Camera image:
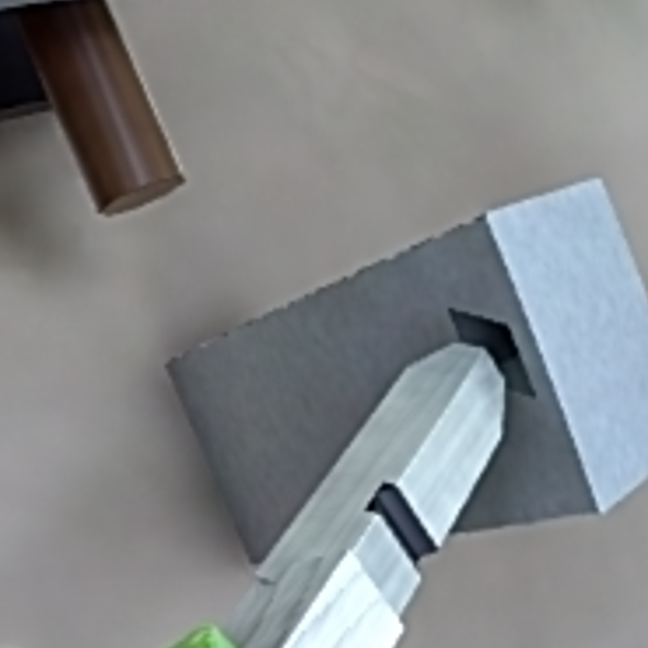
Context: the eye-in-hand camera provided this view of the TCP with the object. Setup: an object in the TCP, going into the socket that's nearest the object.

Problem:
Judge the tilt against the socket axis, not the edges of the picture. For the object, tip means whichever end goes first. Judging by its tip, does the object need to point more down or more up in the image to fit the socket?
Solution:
down
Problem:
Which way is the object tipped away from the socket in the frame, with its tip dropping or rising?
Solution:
rising
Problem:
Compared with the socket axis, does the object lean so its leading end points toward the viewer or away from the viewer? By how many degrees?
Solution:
8° away
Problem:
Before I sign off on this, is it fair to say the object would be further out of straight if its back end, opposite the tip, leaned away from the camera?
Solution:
No
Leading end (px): [480, 361]
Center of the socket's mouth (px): [491, 352]
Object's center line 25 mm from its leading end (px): [422, 452]
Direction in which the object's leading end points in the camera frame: [0.49, -0.63, 0.61]
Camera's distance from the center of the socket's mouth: 16.5 cm
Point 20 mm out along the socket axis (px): [412, 391]
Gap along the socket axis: 3.4 mm
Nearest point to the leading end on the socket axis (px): [479, 358]
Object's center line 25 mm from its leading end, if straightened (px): [375, 415]
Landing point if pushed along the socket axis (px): [492, 355]
